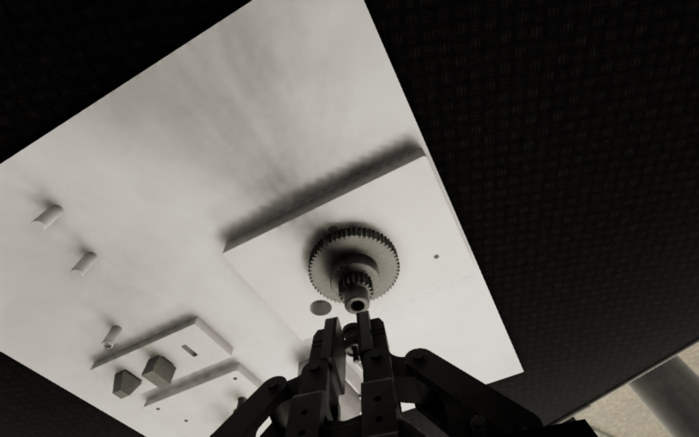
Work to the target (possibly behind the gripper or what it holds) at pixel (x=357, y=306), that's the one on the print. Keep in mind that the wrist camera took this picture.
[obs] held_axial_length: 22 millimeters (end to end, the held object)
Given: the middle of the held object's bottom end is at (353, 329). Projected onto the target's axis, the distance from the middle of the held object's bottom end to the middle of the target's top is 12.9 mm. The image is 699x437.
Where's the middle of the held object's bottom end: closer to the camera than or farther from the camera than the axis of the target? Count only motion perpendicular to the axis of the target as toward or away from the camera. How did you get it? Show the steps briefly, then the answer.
Leading end at (353, 329), target at (357, 306)
Gap along the axis ≈ 12.9 mm
Pushed straight on, it lands at (352, 313)
Its miss has a component of 6.6 px farther from the camera
Scale that way ≈ 1.14 px/mm
Offset = 6.6 / 1.14 = 5.8 mm
=> farther
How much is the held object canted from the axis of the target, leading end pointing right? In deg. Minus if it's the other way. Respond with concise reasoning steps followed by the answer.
Leading end at (353, 329)
20 mm back along its center line: (356, 359)
If it were straight, that would be at (355, 358)
The difference has a component of 0.3 px right
At about 1.83 px/mm, that's 0.3 / 1.83 = 0.2 mm
Its rear end leans asin(0.2 / 20) = 1° that way, so its leading end points left
=> -1
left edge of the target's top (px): (344, 307)
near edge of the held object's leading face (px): (352, 322)
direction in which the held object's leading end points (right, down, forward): [-0.06, -0.57, 0.82]
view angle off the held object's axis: 52°
